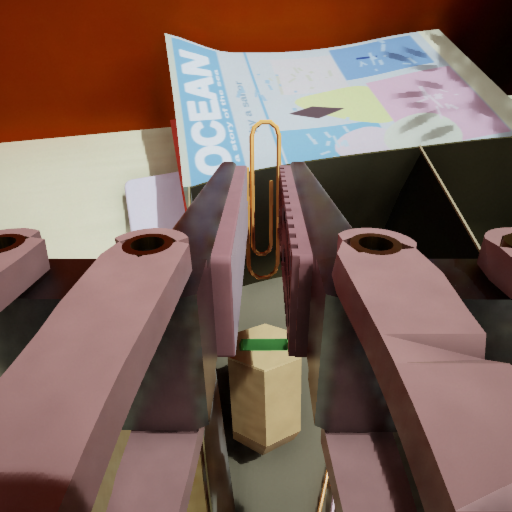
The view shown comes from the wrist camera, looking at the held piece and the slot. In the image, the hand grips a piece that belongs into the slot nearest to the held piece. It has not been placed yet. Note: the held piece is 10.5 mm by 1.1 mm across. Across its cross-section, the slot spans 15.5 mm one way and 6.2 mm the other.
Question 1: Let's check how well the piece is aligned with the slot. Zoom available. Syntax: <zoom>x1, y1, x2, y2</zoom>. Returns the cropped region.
<zoom>130, 110, 380, 360</zoom>
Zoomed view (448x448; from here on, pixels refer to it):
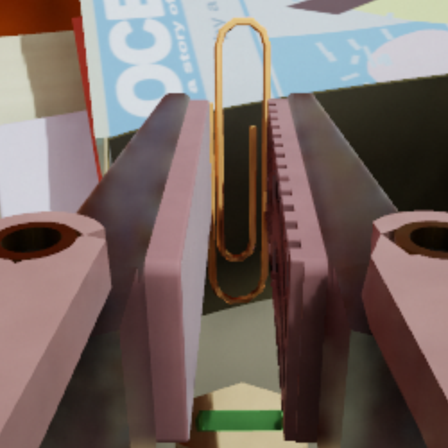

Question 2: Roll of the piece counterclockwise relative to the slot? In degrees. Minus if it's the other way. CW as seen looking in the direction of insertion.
12

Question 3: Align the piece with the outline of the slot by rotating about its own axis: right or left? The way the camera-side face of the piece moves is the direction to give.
Left

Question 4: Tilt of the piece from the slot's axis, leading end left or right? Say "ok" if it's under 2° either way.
ok

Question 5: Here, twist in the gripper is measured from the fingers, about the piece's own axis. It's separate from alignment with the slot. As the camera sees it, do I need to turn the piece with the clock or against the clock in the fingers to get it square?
with

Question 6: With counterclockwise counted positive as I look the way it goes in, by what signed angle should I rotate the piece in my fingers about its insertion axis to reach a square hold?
-12°

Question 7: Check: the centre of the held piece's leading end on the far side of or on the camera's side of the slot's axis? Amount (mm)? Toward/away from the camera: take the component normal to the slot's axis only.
Far side, 3.2 mm

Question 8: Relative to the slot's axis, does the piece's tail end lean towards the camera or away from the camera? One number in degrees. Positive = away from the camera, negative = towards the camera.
1
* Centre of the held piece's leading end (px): (238,303)
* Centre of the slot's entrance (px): (241,420)
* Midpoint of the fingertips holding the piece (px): (238,162)
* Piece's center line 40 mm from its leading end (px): (238,66)
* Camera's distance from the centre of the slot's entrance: 12.8 cm
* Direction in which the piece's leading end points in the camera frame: [0.01, 0.94, 0.34]
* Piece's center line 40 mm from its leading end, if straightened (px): (232,66)
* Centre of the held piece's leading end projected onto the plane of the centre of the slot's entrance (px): (241,410)
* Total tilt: 2°
